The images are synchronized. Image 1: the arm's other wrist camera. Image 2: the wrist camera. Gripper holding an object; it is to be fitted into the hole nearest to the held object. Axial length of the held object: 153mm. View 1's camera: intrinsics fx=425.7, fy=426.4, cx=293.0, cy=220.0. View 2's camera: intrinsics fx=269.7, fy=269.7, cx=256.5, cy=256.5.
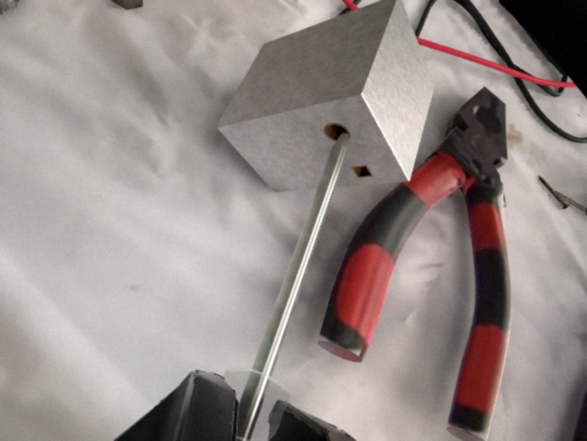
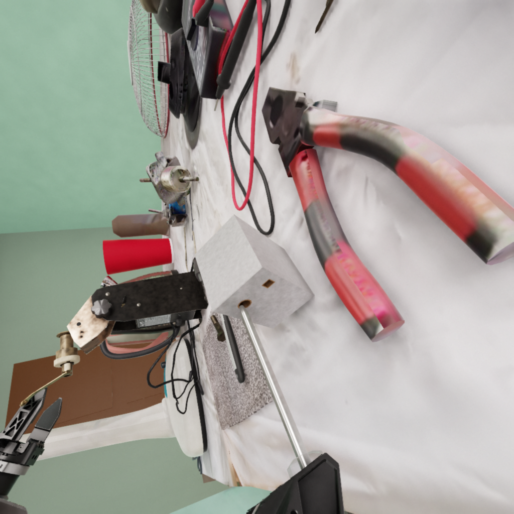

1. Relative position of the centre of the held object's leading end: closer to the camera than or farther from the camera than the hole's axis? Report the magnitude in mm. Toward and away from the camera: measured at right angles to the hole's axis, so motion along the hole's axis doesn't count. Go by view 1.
2.8 mm closer
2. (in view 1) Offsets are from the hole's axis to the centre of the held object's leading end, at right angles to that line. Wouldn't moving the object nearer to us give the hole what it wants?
No
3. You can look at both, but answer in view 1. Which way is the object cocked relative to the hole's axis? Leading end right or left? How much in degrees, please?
1 deg left
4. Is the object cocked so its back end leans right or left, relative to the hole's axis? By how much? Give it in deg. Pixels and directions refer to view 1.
1 deg right
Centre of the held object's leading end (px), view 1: (344, 135)
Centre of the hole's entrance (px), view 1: (337, 132)
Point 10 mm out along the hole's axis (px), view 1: (327, 156)
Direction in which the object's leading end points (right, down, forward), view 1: [0.31, -0.83, 0.46]
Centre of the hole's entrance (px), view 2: (244, 304)
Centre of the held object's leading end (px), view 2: (241, 306)
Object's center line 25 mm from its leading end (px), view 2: (256, 344)
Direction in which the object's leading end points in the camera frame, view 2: [-0.36, -0.66, 0.66]
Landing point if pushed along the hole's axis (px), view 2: (240, 303)
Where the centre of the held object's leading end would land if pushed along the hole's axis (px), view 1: (346, 130)
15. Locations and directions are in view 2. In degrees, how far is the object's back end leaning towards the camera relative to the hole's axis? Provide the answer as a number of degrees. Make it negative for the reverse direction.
+1
